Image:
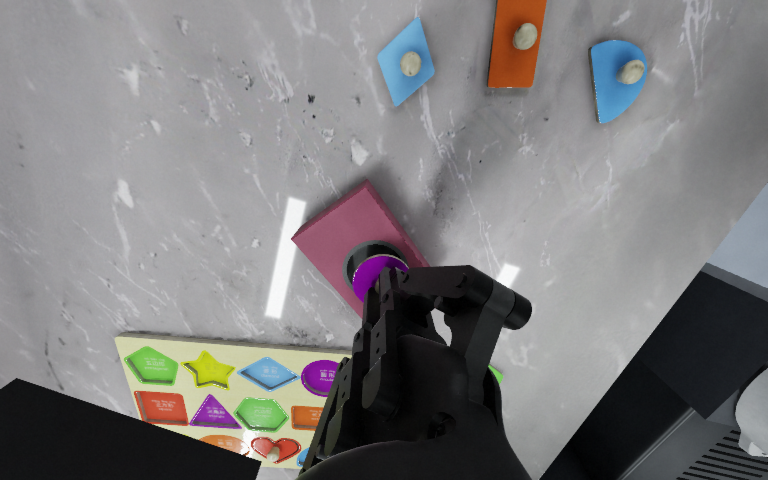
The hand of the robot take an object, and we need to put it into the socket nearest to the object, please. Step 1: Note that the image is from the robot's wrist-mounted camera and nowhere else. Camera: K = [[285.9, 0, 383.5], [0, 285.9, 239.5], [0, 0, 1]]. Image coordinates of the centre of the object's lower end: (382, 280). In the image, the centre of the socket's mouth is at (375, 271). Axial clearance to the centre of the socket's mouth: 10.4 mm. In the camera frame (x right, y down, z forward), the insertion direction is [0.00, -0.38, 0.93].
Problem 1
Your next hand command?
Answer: Swing the object's tail end 4° left, pivoting on its leading end. Move the object 5.0 mm left and 2.0 mm closer to the camera. Then slide it straight in.
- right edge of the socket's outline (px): (404, 271)
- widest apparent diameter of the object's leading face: 59 px
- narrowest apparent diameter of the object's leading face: 51 px
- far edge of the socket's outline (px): (375, 295)
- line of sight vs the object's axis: 31°
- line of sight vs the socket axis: 28°
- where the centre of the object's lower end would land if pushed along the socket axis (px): (382, 273)
